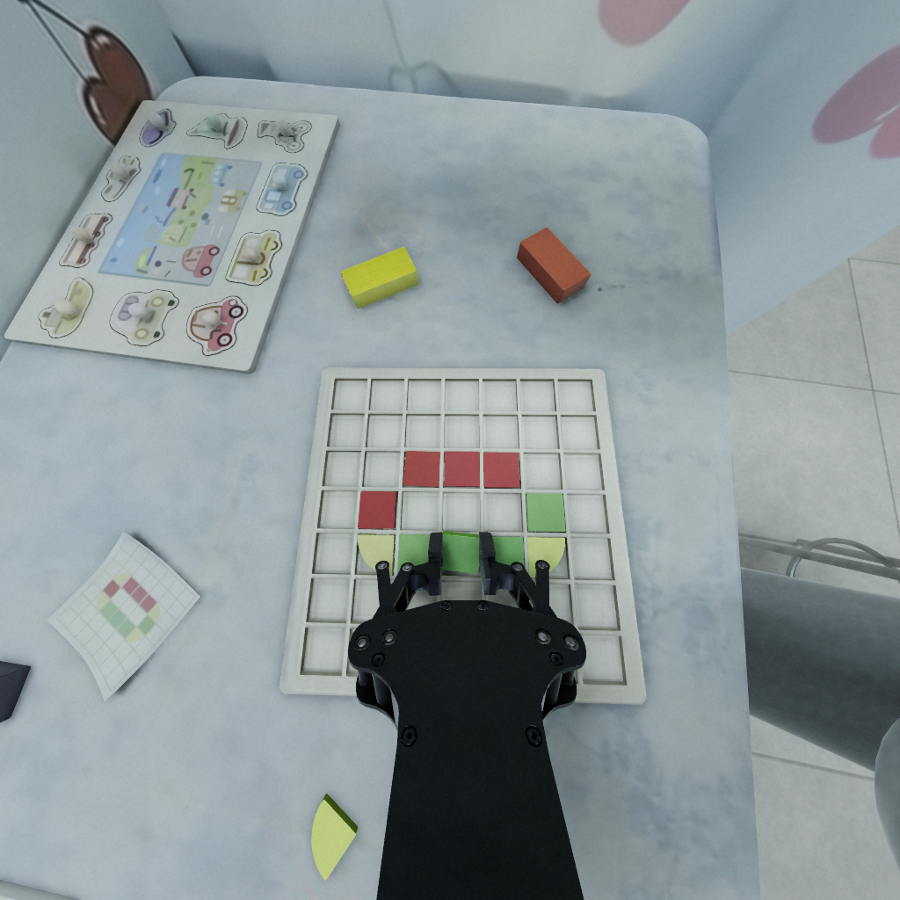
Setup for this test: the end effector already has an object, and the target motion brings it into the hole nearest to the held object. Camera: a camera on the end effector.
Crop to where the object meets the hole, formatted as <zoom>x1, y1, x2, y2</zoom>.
<zoom>400, 490, 520, 610</zoom>
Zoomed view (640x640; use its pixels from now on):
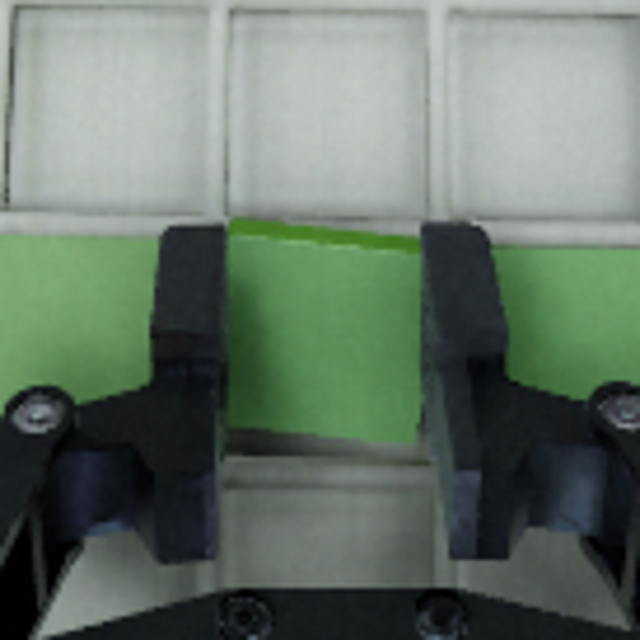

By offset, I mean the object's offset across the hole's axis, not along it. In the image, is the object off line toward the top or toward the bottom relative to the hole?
Toward the top

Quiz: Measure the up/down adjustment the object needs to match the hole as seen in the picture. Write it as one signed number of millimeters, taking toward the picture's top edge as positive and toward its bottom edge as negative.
-4.6 mm

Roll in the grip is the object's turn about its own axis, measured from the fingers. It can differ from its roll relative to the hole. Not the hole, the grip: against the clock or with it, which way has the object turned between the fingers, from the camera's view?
with

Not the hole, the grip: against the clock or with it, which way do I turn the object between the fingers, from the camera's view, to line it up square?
against

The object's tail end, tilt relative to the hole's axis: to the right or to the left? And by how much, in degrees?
Unclear from this view: probably between 12° left and 20° right. A closer look or another angle would help.

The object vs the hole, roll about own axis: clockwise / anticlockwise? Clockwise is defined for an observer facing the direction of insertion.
Clockwise

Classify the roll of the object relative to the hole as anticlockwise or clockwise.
Clockwise

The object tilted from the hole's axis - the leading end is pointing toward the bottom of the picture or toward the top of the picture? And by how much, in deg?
Hard to tell from this view: probably between 31° up and 2° down. I'd look again from closer, or from another side.

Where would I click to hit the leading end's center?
(322, 323)

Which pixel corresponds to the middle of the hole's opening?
(326, 351)

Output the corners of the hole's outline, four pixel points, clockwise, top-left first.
(223, 238), (430, 242), (433, 467), (219, 463)

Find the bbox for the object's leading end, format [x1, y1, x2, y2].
[206, 217, 442, 425]

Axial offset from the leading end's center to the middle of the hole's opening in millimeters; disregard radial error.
Unclear when looking along the axis: roughly 1 to 22 mm. A look from the side would settle it.

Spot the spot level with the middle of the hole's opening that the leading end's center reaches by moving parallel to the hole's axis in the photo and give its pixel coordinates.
(321, 313)

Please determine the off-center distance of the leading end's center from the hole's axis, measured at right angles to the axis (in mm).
4.6
